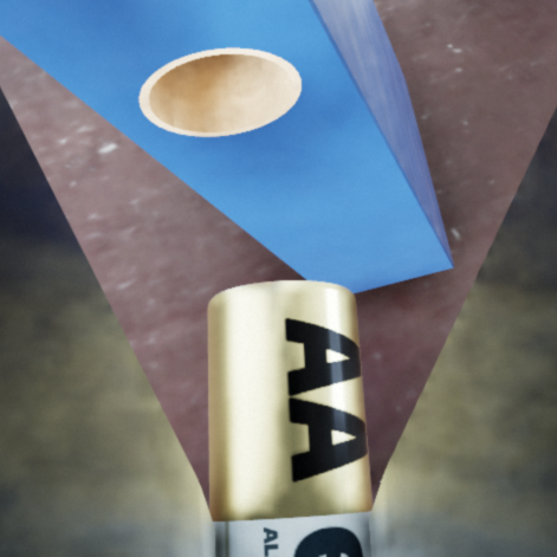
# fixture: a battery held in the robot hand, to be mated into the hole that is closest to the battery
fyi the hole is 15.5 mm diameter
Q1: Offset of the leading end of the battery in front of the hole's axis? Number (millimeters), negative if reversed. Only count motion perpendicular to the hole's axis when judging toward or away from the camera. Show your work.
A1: Leading end at (281, 297), hole at (221, 96)
Gap along the axis ≈ 23.7 mm
Pushed straight in, it lands at (247, 84)
Its miss has a component of 7.8 px toward the viewer
Scale that way ≈ 5.0 px/mm
Offset = 7.8 / 5.0 = 1.6 mm
Answer: 1.6

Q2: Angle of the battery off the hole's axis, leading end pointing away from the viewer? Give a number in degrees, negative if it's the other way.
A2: -3

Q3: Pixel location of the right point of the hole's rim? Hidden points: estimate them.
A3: (292, 86)

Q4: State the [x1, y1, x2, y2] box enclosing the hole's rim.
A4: [148, 54, 292, 132]

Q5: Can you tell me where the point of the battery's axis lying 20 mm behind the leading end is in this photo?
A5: (292, 531)

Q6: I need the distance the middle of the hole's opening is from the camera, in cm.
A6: 8.5 cm

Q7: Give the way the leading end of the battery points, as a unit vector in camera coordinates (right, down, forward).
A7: [-0.06, -0.93, 0.37]

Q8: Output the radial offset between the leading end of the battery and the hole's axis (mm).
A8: 3.3 mm
